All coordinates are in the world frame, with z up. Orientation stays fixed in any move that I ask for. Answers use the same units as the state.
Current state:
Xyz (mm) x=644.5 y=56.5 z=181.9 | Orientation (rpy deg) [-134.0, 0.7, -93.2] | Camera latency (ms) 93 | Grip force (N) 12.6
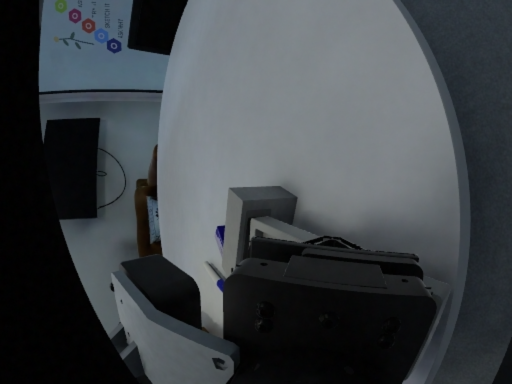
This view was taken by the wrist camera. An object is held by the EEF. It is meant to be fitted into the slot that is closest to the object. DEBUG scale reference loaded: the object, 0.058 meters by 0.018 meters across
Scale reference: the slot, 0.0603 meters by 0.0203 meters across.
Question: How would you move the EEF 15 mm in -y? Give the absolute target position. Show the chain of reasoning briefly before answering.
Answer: Now at x=644.5 y=56.5 z=181.9
Move by x=0.0 y=-15.0 z=0.0
x: 644.5 + 0.0 = 644.5
y: 56.5 - 15.0 = 41.5
z: 181.9 + 0.0 = 181.9
=> x=644.5 y=41.5 z=181.9
